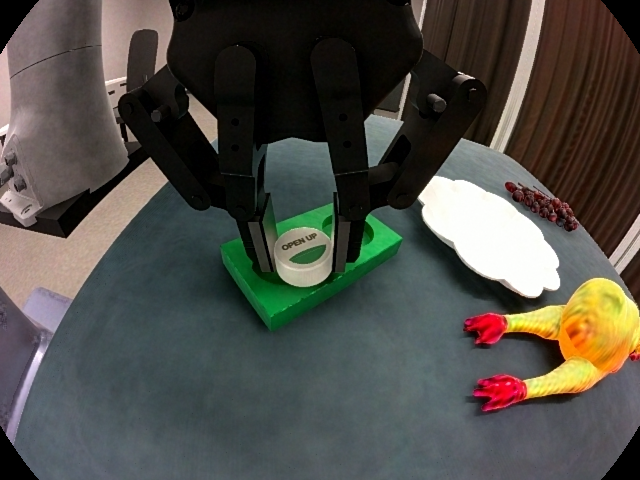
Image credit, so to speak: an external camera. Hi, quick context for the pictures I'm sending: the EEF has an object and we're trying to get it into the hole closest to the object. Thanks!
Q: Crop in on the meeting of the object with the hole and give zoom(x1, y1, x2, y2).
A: zoom(220, 180, 400, 360)
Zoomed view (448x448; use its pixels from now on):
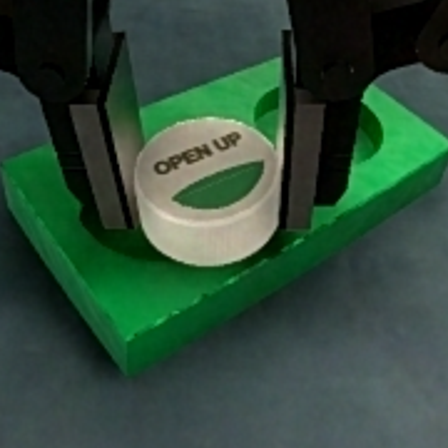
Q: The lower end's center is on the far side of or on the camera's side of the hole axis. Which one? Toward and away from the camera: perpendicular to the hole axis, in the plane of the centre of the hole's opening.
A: camera's side
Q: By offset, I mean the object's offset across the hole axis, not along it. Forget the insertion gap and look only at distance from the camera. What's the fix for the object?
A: Move it away from the camera.
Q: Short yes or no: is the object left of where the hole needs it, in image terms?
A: No
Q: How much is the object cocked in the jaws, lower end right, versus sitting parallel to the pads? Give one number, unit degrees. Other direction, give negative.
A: 0
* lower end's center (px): (210, 208)
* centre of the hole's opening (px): (155, 198)
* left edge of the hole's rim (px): (77, 191)
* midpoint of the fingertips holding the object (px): (207, 178)
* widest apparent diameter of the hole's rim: 158 px
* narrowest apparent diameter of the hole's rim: 114 px
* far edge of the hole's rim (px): (162, 145)
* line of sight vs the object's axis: 40 deg
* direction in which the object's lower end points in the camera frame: [0.01, 0.70, 0.71]
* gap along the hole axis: 2.8 mm
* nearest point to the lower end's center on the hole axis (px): (155, 189)
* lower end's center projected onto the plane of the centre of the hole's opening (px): (209, 216)
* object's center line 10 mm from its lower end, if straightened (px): (214, 176)
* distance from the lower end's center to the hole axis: 13.4 mm
